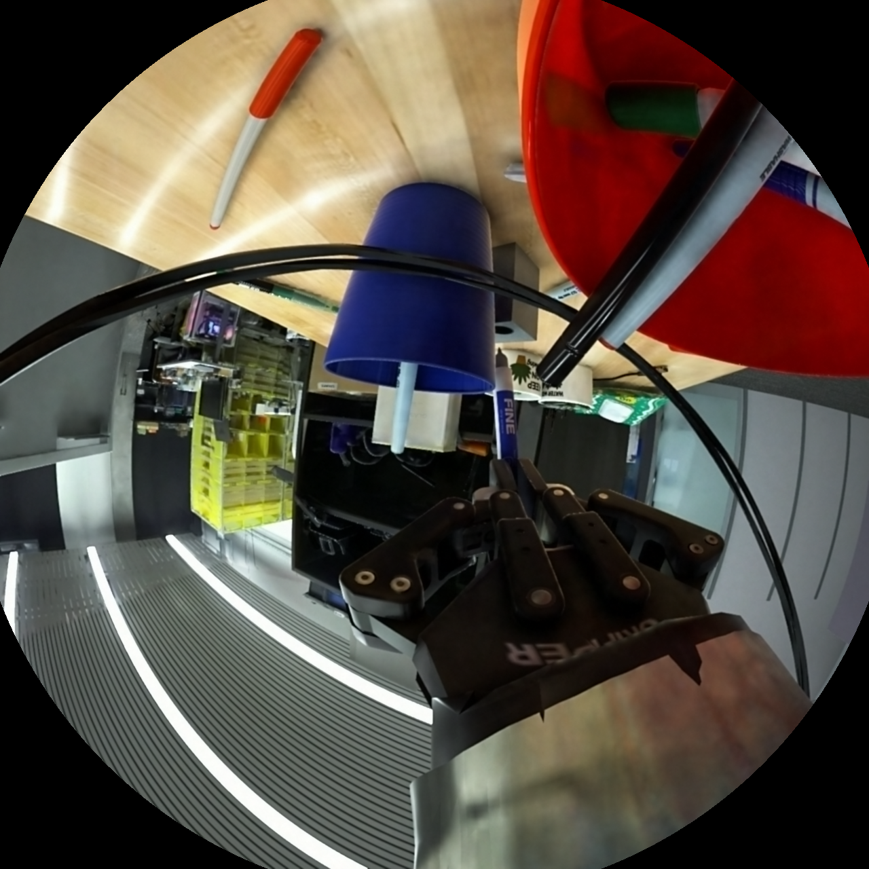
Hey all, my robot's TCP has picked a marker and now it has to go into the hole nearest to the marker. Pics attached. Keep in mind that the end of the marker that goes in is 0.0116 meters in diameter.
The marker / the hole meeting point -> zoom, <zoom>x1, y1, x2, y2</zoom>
<zoom>420, 300, 560, 440</zoom>
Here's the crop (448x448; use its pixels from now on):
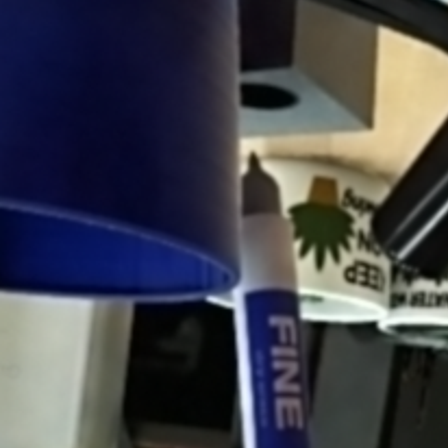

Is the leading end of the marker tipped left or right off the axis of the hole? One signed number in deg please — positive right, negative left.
-10

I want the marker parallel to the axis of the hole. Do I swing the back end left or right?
Left

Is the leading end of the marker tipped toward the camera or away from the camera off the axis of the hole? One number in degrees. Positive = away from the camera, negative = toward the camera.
11

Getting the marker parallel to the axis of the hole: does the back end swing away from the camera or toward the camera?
Away
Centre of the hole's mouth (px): (258, 96)
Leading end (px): (252, 151)
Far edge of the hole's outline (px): (257, 108)
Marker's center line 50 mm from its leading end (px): (275, 419)
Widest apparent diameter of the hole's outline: 75 px
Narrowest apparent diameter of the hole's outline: 24 px
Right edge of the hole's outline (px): (295, 100)
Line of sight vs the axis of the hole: 71 deg
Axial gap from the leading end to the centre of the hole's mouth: 11 mm
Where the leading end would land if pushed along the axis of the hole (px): (257, 94)
